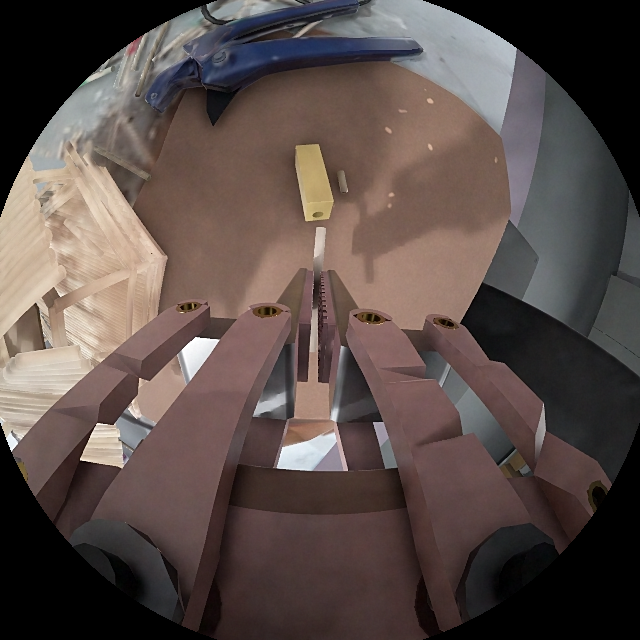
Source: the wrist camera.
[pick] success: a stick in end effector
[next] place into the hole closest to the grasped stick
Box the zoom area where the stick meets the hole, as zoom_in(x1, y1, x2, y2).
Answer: zoom_in(290, 190, 400, 300)
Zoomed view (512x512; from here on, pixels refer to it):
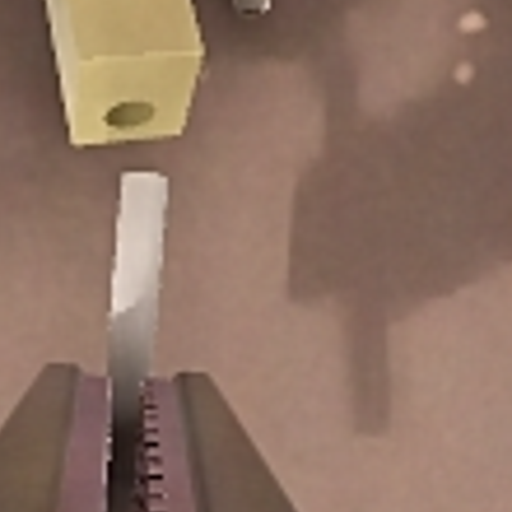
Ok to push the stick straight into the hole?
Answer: Not yet. Tilt the stick's rear end 15° to the right and 11° nearer to the camera, pivoting on its leading end. Then slide it straight in.
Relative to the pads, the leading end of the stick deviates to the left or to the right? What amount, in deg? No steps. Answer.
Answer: Right, 1°
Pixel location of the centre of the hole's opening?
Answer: x=129, y=114
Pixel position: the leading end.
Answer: x=144, y=178
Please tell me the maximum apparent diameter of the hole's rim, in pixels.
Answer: 53 px
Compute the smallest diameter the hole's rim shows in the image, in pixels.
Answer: 26 px
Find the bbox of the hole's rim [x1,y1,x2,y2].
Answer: [103, 101, 155, 128]
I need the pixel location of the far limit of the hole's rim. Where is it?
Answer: x=132, y=127
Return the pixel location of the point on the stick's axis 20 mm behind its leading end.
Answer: x=130, y=360
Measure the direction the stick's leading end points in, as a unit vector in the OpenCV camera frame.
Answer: [0.08, -0.99, -0.14]
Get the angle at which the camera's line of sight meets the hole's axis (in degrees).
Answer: 60°
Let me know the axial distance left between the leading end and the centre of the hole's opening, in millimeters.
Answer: 8.1 mm
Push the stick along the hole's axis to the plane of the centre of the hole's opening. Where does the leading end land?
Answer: x=131, y=115
